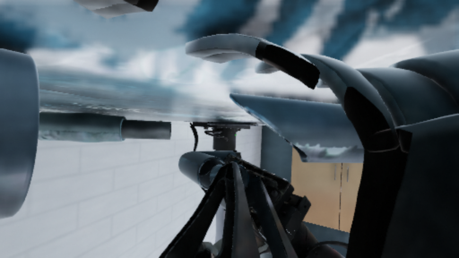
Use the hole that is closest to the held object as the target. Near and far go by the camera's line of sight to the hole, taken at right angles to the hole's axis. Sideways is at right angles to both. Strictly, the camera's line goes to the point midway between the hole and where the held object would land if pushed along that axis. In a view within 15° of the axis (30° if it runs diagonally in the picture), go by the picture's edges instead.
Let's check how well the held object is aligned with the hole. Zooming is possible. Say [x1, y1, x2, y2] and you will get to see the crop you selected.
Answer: [160, 110, 260, 210]
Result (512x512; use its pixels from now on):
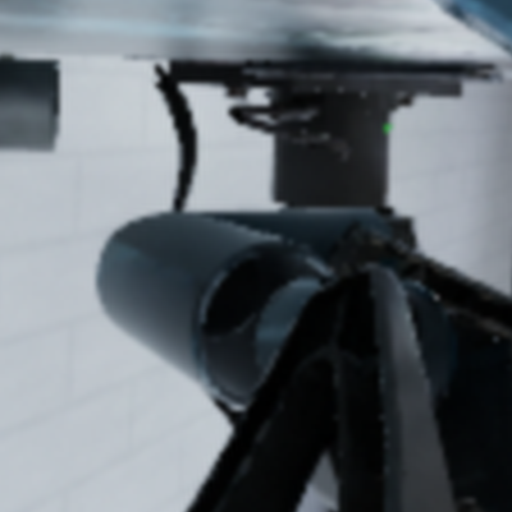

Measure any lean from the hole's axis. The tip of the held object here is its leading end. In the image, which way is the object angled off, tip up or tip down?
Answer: Tip down

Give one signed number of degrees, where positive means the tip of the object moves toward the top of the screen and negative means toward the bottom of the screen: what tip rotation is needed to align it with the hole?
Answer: 11

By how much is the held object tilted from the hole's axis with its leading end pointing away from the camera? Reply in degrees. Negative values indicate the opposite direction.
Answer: -2

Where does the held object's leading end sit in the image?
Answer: (304, 342)

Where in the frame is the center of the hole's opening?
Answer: (272, 327)

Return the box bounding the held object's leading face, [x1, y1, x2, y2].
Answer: [253, 280, 352, 406]

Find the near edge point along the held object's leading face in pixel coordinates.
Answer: (257, 319)

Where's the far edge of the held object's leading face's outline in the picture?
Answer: (348, 364)

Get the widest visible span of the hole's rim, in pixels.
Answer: 154 px

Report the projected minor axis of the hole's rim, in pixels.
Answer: 129 px

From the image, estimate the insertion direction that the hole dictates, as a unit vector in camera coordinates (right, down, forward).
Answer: [-0.51, -0.01, 0.86]

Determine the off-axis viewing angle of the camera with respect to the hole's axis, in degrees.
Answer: 29°

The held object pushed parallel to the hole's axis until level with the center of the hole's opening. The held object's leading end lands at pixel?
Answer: (280, 330)
